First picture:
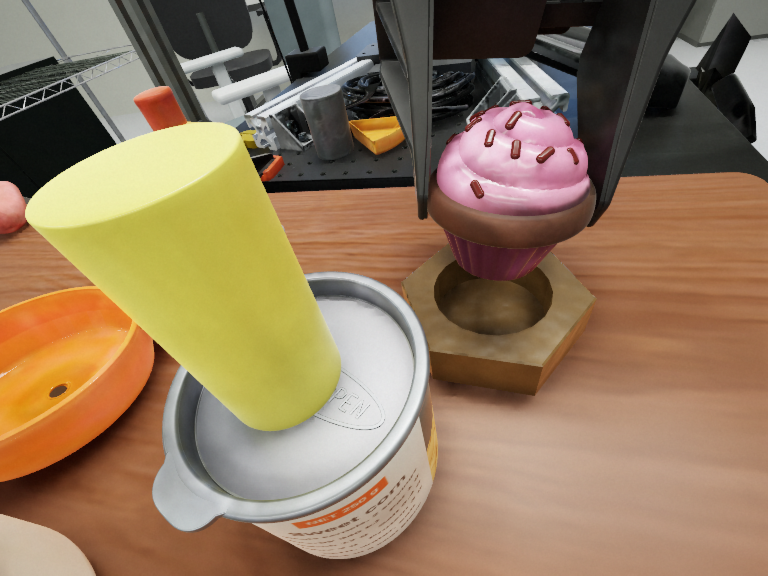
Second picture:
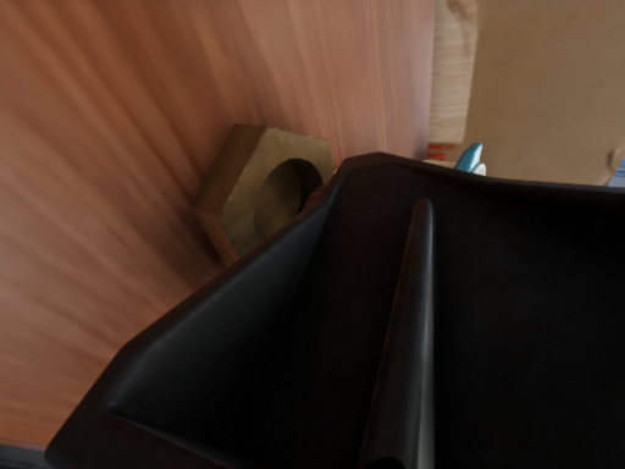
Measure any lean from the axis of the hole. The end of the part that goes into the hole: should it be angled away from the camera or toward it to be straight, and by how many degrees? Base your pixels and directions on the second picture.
Toward the camera, 7°
